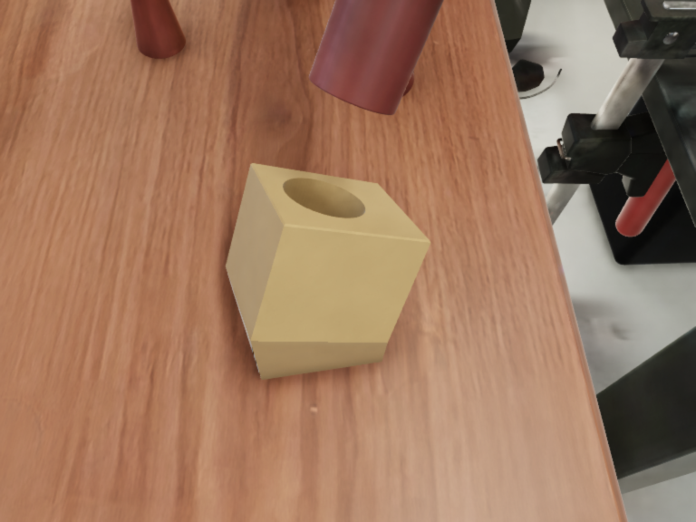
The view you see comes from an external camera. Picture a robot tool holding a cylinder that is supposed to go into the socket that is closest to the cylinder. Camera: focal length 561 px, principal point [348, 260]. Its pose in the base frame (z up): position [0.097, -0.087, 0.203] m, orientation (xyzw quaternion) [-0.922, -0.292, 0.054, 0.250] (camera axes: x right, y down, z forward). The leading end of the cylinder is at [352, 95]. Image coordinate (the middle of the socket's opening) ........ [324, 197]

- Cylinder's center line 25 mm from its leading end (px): [386, 7]
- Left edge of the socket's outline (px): [283, 183]
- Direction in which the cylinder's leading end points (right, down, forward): [-0.37, 0.83, 0.42]

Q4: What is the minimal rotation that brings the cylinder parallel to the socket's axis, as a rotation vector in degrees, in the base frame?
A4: [3, -2, 2]

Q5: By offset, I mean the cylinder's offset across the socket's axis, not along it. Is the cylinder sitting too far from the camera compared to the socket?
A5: No

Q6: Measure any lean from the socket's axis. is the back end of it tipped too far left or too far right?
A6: right

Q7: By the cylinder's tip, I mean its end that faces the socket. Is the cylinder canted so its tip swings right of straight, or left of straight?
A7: Left

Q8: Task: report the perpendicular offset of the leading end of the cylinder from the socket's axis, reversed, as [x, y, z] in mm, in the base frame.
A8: [-0.2, 3.4, -2.4]

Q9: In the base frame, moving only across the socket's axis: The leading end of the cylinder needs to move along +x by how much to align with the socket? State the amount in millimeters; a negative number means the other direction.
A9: -0.2

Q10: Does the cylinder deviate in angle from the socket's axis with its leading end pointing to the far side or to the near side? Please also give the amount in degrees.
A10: Near side, 1.4°

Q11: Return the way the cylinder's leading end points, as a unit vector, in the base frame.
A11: [0.02, -0.61, -0.79]
